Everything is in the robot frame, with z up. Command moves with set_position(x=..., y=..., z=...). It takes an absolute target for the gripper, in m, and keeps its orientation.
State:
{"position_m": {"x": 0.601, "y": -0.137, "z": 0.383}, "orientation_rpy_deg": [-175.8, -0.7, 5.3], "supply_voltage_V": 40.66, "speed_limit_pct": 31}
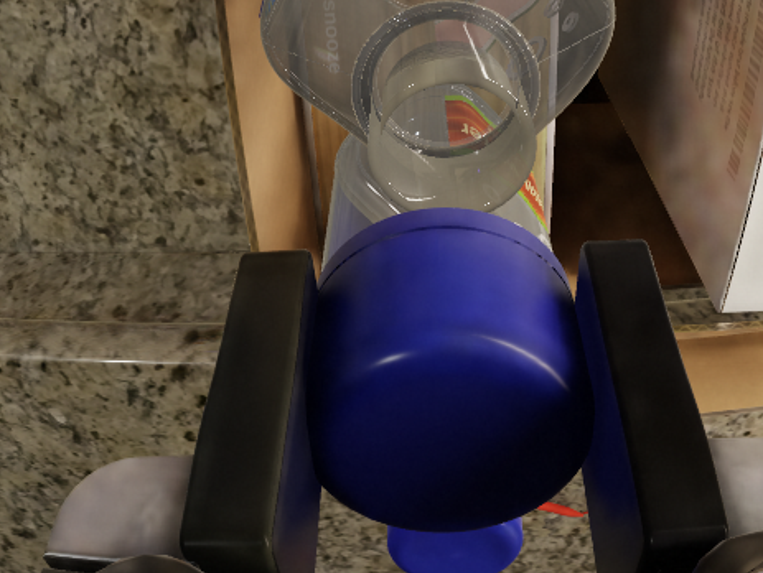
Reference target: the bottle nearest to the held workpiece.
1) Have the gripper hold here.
set_position(x=0.601, y=-0.137, z=0.383)
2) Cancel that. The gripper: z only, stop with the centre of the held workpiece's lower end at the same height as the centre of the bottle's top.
set_position(x=0.601, y=-0.137, z=0.350)
